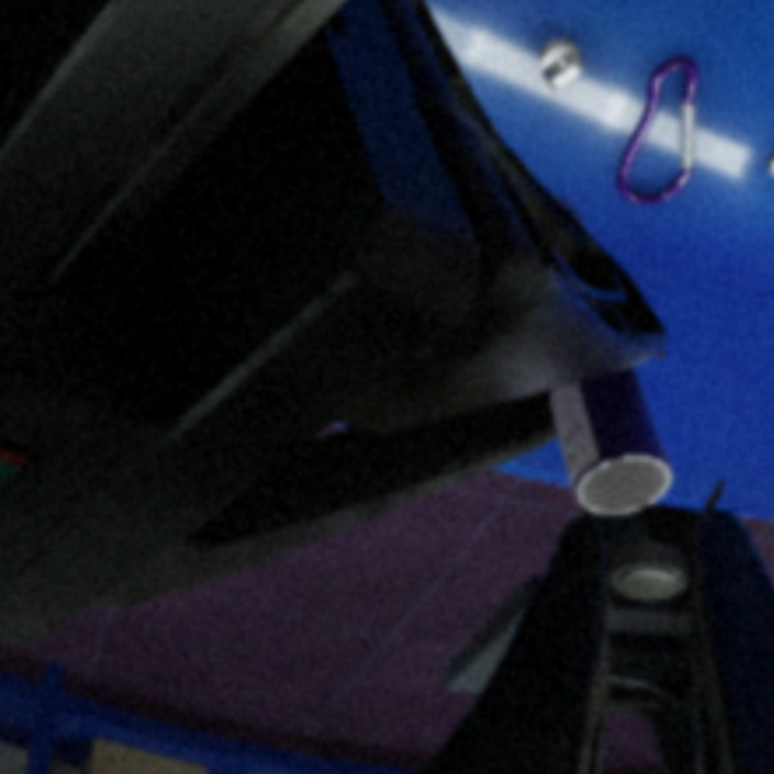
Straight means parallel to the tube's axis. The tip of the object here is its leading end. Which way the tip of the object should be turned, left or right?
It should be turned to the left.

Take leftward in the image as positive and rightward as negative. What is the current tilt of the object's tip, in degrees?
-14.0°

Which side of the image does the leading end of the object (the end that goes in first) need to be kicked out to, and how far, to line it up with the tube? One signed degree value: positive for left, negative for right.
14.0°

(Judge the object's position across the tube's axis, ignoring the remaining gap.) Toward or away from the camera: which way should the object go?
Away from the camera

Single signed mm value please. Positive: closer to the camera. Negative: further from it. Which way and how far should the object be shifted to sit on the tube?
-1.5

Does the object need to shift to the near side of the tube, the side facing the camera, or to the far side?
far
